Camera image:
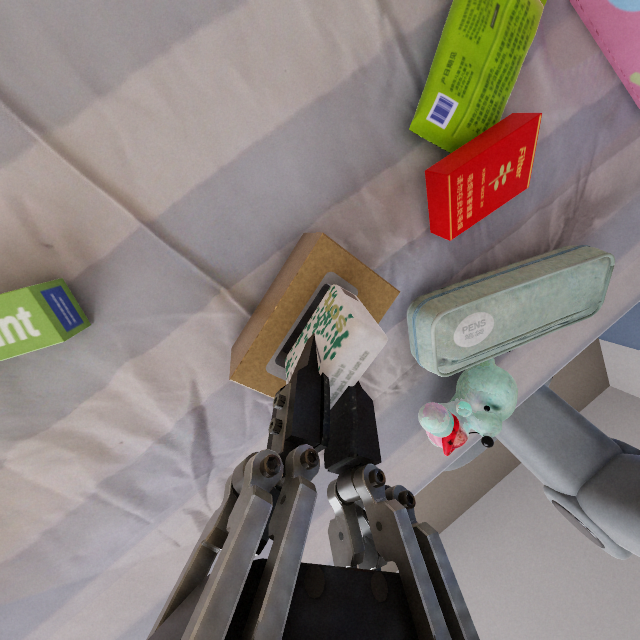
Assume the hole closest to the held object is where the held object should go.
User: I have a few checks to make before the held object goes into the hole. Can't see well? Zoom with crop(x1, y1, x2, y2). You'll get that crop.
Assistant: crop(200, 210, 400, 410)
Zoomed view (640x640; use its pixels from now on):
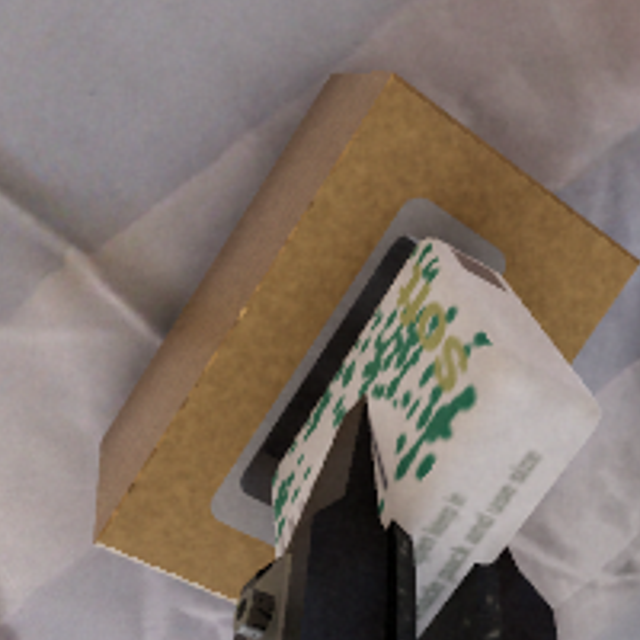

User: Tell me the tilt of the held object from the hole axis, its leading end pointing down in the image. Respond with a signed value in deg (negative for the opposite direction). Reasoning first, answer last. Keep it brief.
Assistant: Leading end at (381, 379)
50 mm back along its center line: (437, 555)
If it were straight, that would be at (484, 503)
The difference has a component of 48.4 px down in the image
At about 6.71 px/mm, that's 48.4 / 6.71 = 7.2 mm
Its back end leans asin(7.2 / 50) = 8° that way, so its leading end points up in the image
So: -8

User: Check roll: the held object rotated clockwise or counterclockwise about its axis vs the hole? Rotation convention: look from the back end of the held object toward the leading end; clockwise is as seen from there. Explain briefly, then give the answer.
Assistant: Across its leading end, its midline runs from (307, 493) to (463, 253)
Matched to the hole, that would run from (296, 488) to (475, 260)
So it's rolled about 5° counterclockwise
So: Counterclockwise

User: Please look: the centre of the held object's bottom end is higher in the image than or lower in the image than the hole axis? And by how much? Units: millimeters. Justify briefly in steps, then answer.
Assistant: Leading end at (381, 379), hole at (359, 385)
Gap along the axis ≈ 8.1 mm
Pushed straight in, it lands at (370, 366)
Its miss has a component of 18.5 px up in the image
Scale that way ≈ 4.86 px/mm
Offset = 18.5 / 4.86 = 3.8 mm
So: Higher, 3.8 mm

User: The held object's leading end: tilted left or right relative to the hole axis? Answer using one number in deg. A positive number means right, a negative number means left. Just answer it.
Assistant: 7

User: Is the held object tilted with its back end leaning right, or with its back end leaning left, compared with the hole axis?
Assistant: Left

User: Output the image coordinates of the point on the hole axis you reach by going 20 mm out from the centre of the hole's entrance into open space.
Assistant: (387, 424)

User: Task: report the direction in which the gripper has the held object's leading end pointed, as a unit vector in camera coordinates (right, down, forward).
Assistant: [-0.15, -0.44, 0.89]

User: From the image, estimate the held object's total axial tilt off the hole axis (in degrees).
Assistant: 11°
